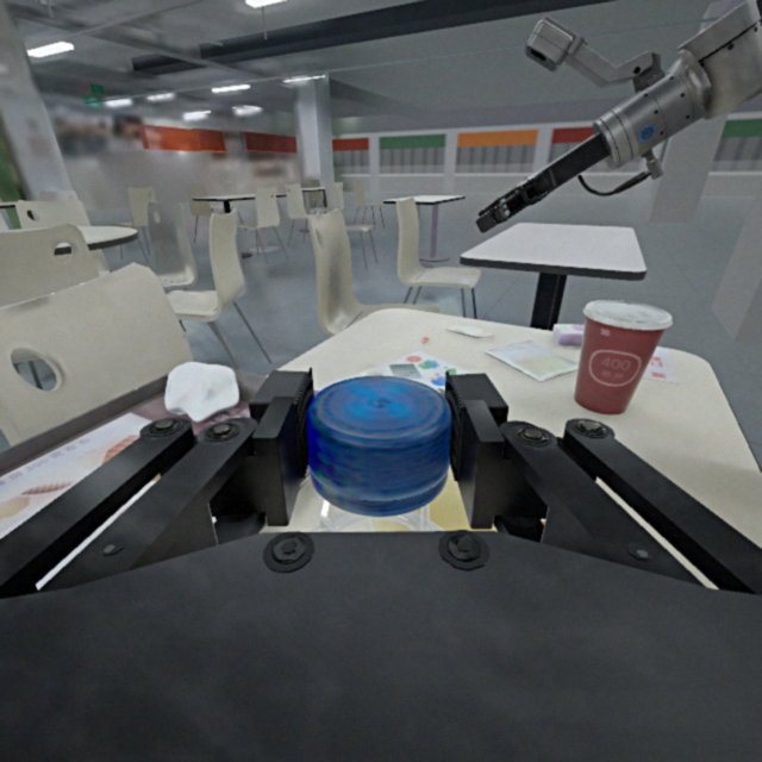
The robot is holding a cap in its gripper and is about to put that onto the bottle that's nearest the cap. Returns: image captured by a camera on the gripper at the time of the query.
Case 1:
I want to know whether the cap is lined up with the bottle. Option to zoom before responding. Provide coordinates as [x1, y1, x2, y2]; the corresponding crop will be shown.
[220, 310, 500, 590]
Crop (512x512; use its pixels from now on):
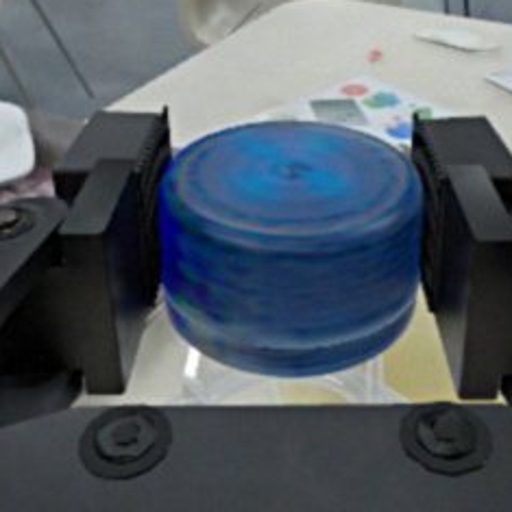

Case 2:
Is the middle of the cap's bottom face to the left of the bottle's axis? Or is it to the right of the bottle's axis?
Right

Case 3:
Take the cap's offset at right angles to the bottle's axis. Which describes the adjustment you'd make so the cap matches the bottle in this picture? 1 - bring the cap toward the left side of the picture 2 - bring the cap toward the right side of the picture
1

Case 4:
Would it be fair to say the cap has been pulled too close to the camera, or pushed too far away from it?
pushed

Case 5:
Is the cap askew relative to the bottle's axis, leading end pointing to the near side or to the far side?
Near side

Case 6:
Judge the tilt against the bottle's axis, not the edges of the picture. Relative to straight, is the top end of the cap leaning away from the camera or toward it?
It leans 3 degrees away from the camera.

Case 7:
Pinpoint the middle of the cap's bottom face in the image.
[290, 288]

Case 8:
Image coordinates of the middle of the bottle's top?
[285, 354]

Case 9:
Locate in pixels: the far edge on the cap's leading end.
[288, 221]

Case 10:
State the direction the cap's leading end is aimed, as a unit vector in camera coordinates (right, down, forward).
[-0.02, 0.91, 0.42]

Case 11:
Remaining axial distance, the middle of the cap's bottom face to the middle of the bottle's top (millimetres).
7.5 mm

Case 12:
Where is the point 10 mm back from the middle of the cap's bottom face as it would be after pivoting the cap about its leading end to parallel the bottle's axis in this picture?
[289, 224]

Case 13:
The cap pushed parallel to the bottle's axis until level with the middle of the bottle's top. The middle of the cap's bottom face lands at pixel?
[290, 333]
